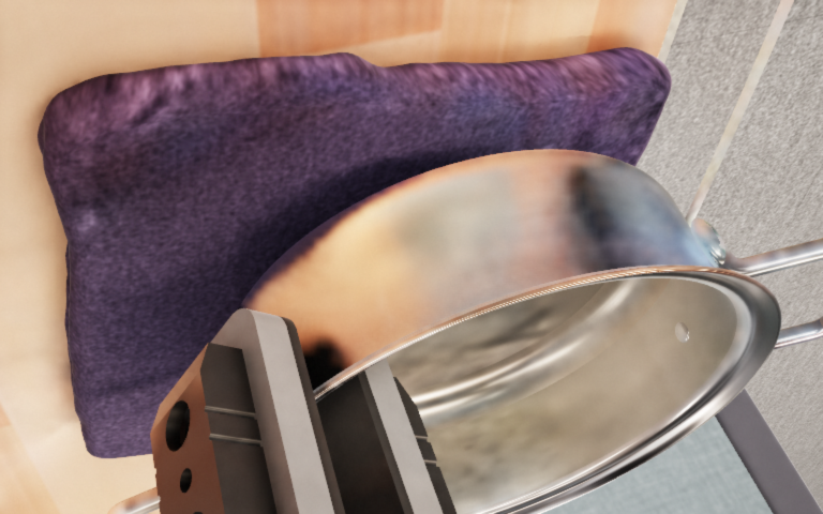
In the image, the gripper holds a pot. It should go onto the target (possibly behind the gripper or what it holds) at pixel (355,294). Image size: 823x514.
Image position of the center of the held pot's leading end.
x=449, y=295

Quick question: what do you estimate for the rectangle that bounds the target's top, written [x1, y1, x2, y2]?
[52, 79, 695, 478]

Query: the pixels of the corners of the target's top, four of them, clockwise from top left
x=52, y=106, x=695, y=79, x=513, y=392, x=63, y=478

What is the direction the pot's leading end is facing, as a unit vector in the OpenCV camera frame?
[-0.31, -0.79, 0.52]

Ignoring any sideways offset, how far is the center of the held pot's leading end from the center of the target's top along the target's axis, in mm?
12 mm

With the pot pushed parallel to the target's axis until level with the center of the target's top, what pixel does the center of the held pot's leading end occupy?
x=427, y=249

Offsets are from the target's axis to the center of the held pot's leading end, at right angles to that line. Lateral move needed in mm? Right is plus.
-16 mm

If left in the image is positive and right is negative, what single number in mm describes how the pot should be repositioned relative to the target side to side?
+16 mm

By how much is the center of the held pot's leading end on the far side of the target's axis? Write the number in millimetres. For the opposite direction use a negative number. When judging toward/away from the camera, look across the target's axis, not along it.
-4

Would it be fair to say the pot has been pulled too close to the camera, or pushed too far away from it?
pulled

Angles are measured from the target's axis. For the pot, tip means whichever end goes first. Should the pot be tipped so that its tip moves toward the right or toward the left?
Its tip should move toward the left.

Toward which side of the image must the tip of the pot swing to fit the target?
Left

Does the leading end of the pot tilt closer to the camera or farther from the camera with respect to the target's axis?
Closer

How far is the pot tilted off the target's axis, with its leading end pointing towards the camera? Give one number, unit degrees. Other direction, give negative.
+3
